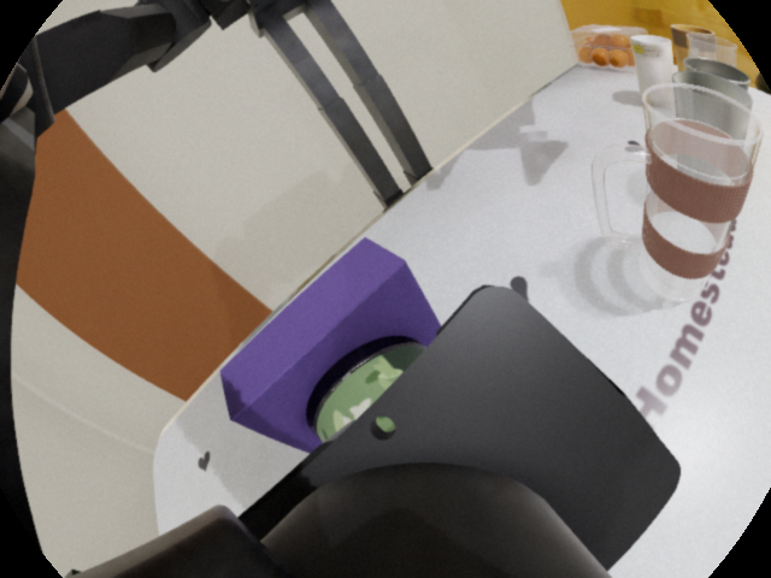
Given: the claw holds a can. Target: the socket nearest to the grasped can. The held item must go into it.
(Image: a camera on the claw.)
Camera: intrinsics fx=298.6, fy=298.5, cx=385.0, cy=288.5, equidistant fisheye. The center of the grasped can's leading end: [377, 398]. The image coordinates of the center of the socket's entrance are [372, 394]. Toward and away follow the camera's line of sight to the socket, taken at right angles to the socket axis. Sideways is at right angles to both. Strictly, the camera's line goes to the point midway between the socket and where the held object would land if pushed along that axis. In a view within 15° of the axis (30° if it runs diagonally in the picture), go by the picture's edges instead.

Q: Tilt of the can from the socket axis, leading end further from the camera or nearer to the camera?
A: Nearer

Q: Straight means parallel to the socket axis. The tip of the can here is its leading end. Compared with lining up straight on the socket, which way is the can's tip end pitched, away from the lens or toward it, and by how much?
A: Toward the lens, 4.0°

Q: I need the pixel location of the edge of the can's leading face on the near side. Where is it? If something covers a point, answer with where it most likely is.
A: [351, 364]

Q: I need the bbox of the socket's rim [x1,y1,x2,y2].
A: [306, 335, 427, 441]

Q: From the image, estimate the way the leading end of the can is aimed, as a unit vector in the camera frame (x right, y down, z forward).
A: [-0.56, -0.46, 0.69]

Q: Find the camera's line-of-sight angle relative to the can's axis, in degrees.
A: 60.6°

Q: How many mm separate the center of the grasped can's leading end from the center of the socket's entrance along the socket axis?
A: 4.2 mm

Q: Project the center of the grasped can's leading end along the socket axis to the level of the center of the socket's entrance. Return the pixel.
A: [373, 393]
